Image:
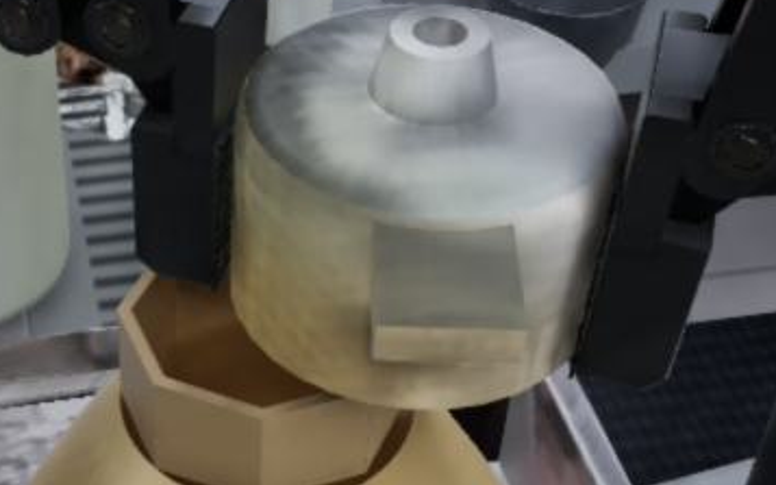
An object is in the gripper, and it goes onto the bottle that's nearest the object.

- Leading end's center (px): [407, 290]
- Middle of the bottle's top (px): [264, 312]
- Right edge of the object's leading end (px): [589, 303]
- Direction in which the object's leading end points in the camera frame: [0.02, 0.73, 0.69]
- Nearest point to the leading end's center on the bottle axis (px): [265, 283]
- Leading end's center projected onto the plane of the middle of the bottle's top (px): [404, 319]
